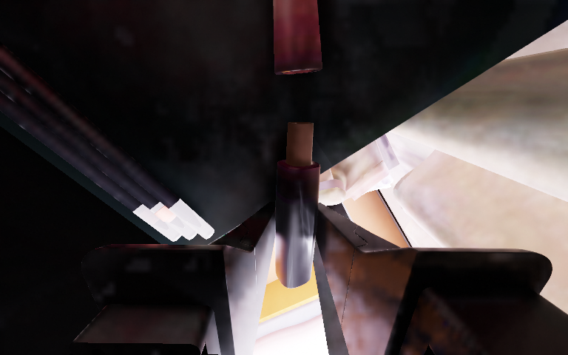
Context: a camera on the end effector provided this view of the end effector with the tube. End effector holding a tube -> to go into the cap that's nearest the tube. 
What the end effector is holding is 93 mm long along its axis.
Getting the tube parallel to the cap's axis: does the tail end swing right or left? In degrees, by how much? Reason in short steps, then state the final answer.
Leading end at (300, 122)
50 mm back along its center line: (296, 216)
If it were straight, that would be at (304, 212)
The difference has a component of 8.2 px left
At about 1.78 px/mm, that's 8.2 / 1.78 = 4.6 mm
Its tail end leans asin(4.6 / 50) = 5° that way, so its leading end points right
Answer: 5 degrees right
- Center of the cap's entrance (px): (298, 72)
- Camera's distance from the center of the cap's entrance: 8.5 cm
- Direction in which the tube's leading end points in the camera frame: [0.02, -0.93, -0.36]

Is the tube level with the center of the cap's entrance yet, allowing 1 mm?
No
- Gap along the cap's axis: 19.9 mm
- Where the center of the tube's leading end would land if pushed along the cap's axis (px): (298, 72)
